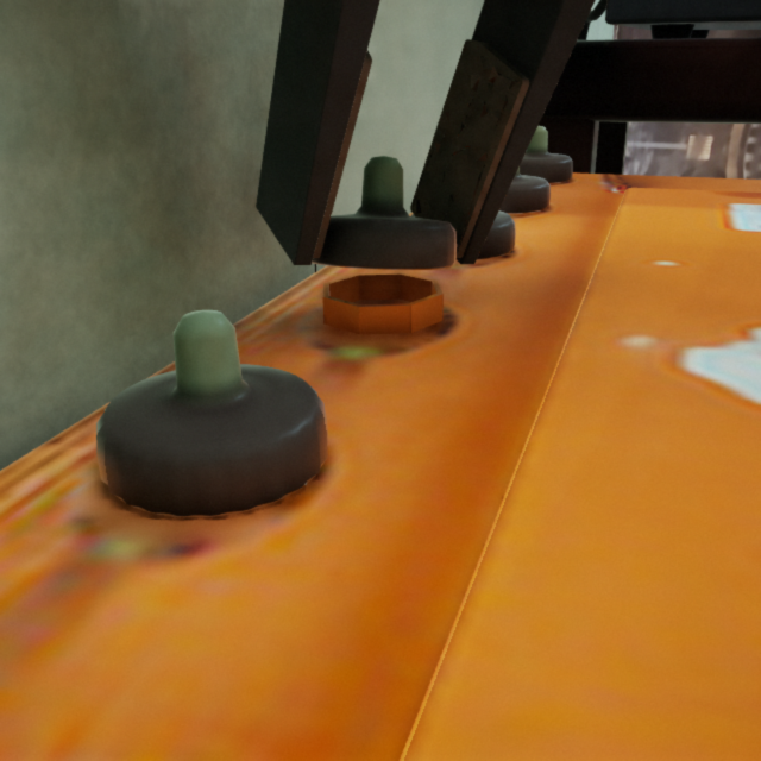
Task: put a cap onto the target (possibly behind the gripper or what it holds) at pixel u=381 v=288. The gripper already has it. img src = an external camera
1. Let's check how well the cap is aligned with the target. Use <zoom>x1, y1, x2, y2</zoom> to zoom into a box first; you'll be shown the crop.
<zoom>290, 110, 550, 370</zoom>
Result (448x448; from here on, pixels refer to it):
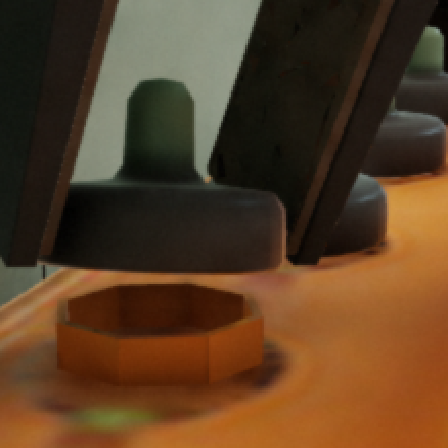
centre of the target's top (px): (157, 307)
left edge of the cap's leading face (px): (25, 260)
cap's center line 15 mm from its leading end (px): (159, 153)
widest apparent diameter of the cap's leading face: 259 px
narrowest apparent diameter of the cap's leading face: 19 px
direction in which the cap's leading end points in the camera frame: [-0.04, 0.98, 0.21]
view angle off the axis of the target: 74°
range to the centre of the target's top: 19.4 cm
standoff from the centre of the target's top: 6.1 mm
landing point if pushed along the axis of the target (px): (155, 307)
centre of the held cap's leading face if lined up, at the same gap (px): (157, 265)
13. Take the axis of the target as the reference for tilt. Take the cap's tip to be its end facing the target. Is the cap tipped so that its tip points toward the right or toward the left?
Its tip points toward the left.
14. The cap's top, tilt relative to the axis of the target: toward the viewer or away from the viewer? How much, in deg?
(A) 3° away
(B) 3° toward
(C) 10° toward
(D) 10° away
D
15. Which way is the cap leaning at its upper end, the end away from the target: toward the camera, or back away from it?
Back away from it
